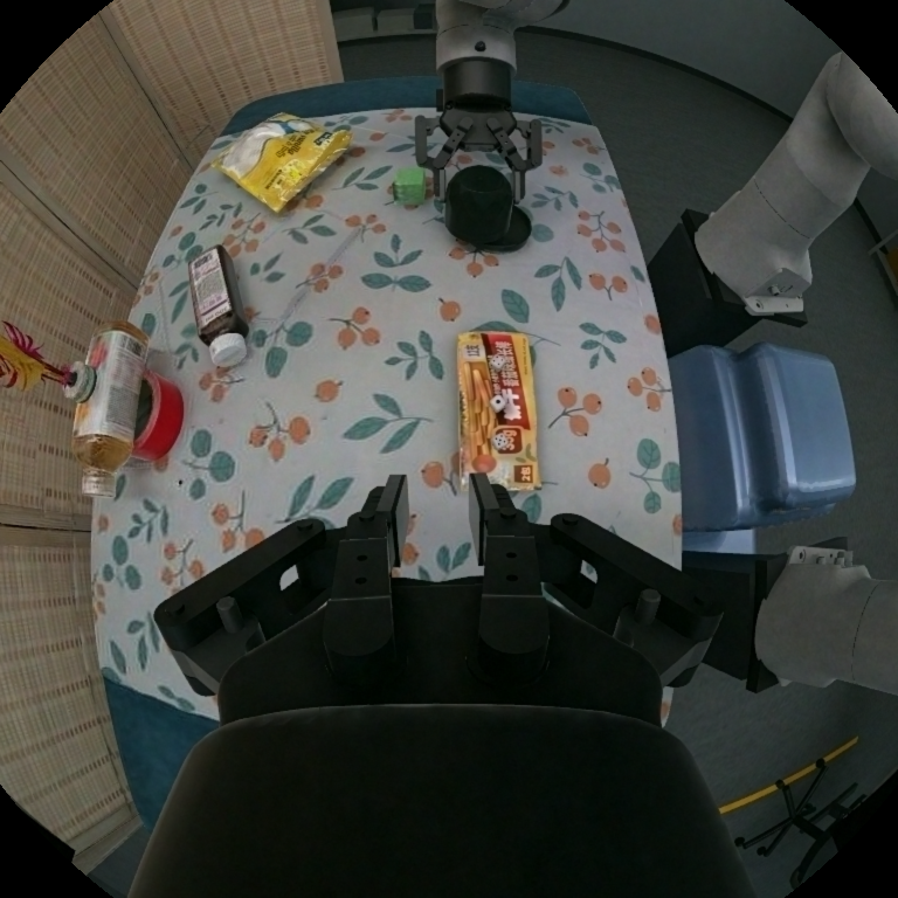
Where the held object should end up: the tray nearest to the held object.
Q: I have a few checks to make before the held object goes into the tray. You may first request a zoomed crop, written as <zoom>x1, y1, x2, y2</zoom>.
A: <zoom>370, 120, 560, 310</zoom>
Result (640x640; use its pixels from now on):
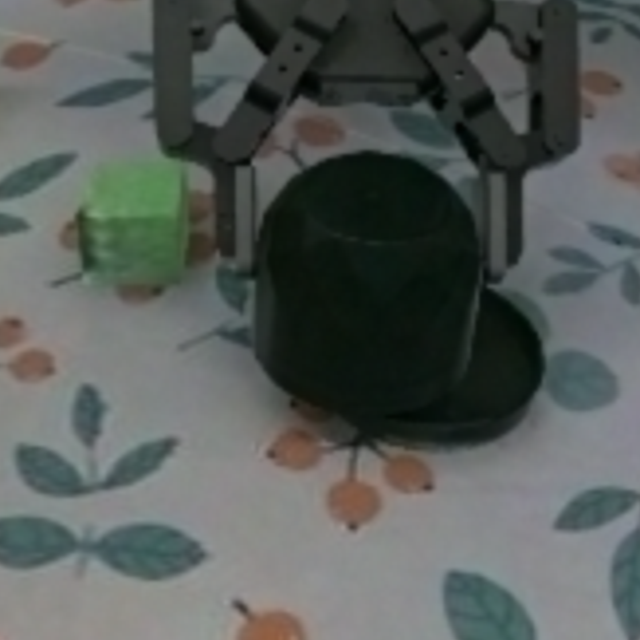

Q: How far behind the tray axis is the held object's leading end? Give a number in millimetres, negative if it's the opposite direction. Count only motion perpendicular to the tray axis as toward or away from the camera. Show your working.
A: Leading end at (361, 335), tray at (429, 344)
Gap along the axis ≈ 9.0 mm
Pushed straight in, it lands at (359, 352)
Its miss has a component of 18.7 px toward the viewer
Scale that way ≈ 1.89 px/mm
Offset = 18.7 / 1.89 = 9.9 mm
Final answer: -9.9

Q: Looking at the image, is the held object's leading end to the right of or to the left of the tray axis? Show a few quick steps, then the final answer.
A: Leading end at (361, 335), tray at (429, 344)
Gap along the axis ≈ 9.0 mm
Pushed straight in, it lands at (359, 352)
Its miss has a component of 68.5 px to the left
Scale that way ≈ 2.82 px/mm
Offset = 68.5 / 2.82 = 24.3 mm
Final answer: left
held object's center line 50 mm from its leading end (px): (372, 234)
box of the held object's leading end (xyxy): [250, 263, 471, 416]
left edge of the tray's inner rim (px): (318, 328)
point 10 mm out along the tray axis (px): (433, 325)
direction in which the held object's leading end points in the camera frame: [-0.01, 0.16, 0.99]
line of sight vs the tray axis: 45°
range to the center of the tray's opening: 49.1 cm
